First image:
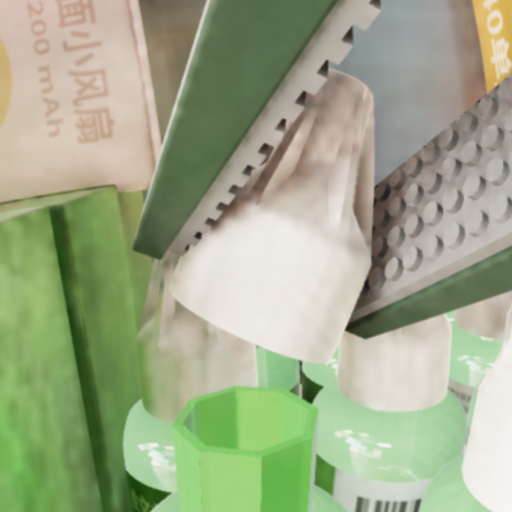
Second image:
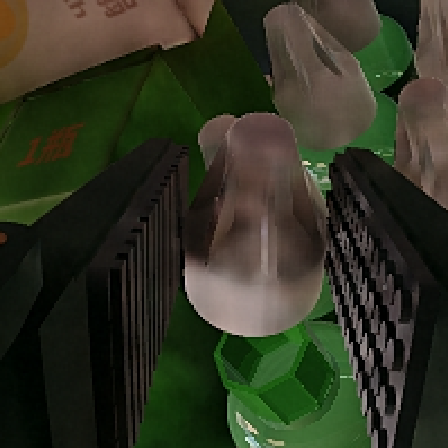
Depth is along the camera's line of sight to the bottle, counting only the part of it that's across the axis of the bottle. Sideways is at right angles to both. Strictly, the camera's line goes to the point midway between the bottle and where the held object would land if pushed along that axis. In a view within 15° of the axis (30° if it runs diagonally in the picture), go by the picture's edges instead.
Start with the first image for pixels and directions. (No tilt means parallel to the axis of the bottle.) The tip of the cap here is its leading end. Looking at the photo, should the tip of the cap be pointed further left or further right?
It should be pointed further right.

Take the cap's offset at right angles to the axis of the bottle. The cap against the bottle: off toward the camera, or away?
away

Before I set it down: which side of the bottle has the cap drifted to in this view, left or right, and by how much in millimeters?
Right, 1 millimeter
